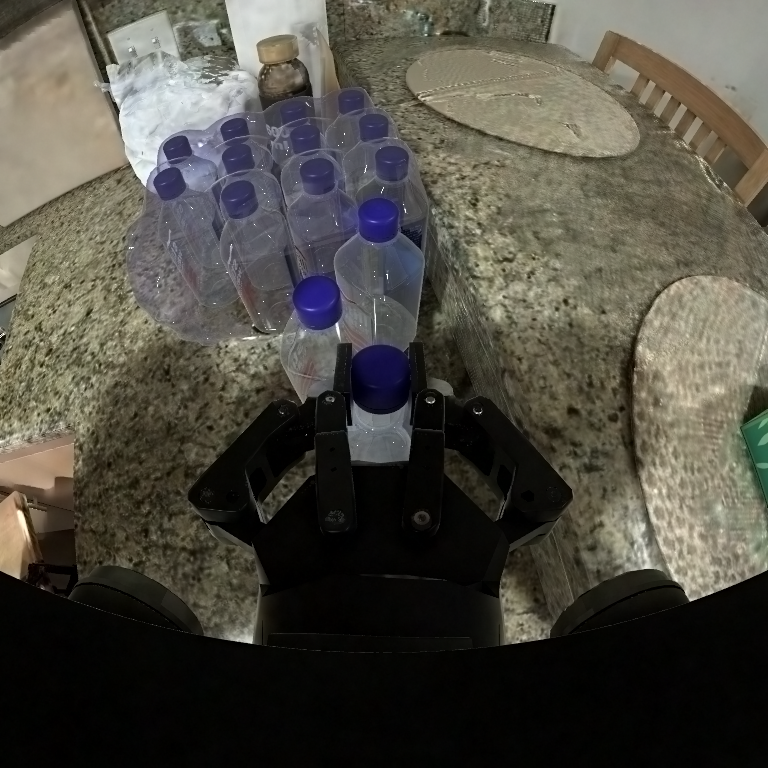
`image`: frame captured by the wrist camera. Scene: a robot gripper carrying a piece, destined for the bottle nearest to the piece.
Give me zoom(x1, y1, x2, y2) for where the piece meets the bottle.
zoom(330, 340, 430, 440)
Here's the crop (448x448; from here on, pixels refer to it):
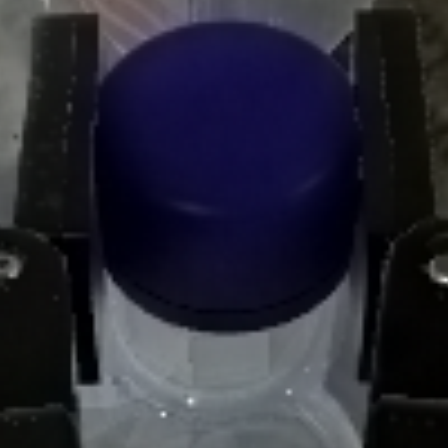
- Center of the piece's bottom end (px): (228, 228)
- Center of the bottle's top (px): (213, 246)
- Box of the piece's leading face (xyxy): [97, 130, 359, 336]
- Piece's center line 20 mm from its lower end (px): (225, 106)
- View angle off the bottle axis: 22°
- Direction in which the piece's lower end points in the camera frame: [0.01, 0.64, 0.77]
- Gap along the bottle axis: 6 mm
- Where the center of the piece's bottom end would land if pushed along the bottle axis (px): (229, 249)

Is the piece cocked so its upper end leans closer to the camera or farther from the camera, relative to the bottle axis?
Farther

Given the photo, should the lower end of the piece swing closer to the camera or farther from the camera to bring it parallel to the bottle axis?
Farther

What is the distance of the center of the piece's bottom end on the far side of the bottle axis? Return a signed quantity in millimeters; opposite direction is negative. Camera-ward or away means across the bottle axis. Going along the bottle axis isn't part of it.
-1
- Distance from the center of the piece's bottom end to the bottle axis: 2 mm
